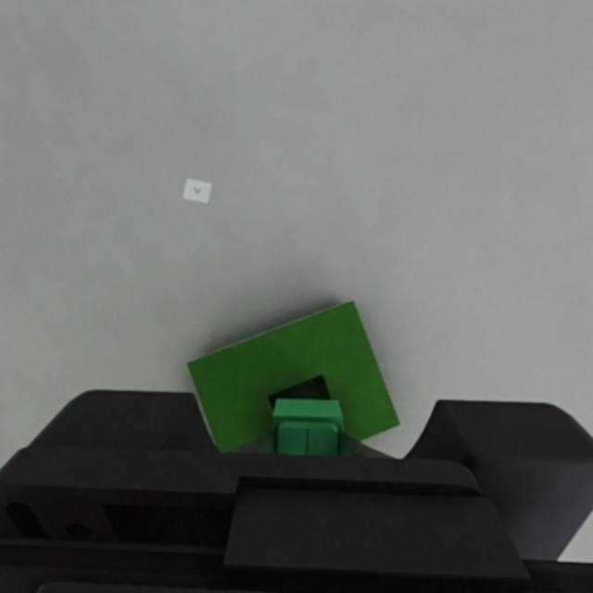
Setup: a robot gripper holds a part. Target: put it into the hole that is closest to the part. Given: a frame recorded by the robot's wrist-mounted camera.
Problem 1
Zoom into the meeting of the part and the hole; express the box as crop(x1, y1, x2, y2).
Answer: crop(190, 340, 390, 540)
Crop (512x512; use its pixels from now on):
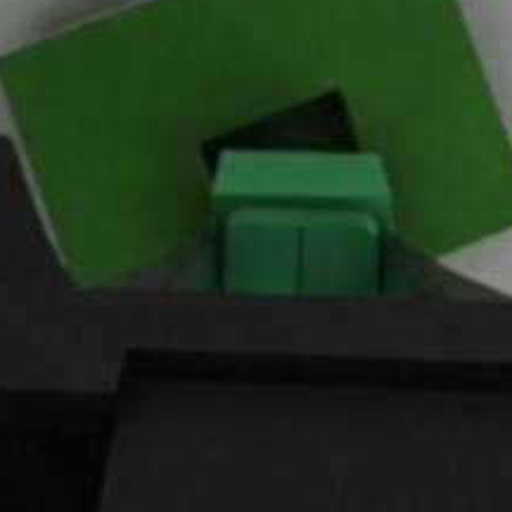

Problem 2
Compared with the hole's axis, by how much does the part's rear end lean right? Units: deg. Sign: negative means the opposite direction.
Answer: -7

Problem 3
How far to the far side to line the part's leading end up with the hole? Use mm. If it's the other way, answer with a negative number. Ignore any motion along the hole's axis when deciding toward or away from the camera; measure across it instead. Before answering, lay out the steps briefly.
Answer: Leading end at [299, 228], hole at [293, 192]
Gap along the axis ≈ 11.7 mm
Pushed straight in, it lands at [294, 208]
Its miss has a component of 15.8 px to the far side
Scale that way ≈ 4.66 px/mm
Offset = 15.8 / 4.66 = 3.4 mm
Answer: -3.4

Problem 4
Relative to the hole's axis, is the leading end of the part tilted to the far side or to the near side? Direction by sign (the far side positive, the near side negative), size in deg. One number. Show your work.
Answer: Leading end at [299, 228]
20 mm back along its center line: [299, 284]
If it were straight, that would be at [309, 268]
The difference has a component of 12.0 px to the far side
At about 5.73 px/mm, that's 12.0 / 5.73 = 2.1 mm
Its rear end leans asin(2.1 / 20) = 6° that way, so its leading end points to the near side
Answer: -6

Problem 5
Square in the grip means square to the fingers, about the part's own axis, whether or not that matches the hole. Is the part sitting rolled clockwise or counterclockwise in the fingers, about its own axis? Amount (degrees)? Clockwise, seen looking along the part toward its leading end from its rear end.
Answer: 0 degrees

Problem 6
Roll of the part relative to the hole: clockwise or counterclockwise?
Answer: clockwise

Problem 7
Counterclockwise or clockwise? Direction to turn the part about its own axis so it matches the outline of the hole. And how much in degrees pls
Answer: counterclockwise, 21 degrees

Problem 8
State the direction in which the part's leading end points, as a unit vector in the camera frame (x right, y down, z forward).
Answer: [0.03, -0.07, 1.00]

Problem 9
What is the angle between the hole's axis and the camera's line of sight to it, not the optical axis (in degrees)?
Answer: 18 degrees

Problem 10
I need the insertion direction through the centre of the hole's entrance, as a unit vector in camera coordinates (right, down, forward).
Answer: [-0.06, 0.06, 1.00]

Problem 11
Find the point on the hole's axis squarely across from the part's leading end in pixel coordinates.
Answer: [299, 210]
